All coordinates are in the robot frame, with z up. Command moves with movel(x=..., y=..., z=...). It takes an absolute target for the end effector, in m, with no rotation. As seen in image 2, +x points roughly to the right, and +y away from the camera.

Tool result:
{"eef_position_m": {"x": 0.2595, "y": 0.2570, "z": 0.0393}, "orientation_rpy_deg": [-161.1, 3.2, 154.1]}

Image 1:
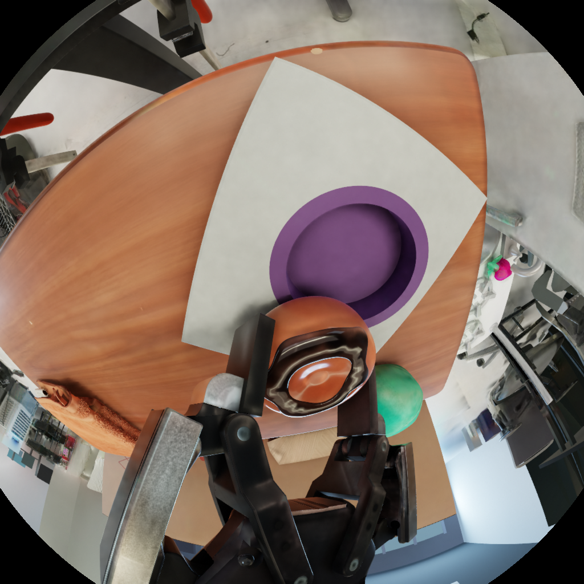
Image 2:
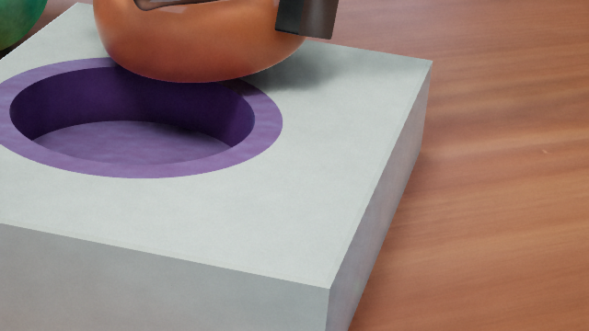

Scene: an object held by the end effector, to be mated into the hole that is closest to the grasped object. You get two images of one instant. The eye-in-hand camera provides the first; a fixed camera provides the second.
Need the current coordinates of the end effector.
{"x": 0.2595, "y": 0.2570, "z": 0.0393}
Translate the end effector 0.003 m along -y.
movel(x=0.2595, y=0.2540, z=0.0393)
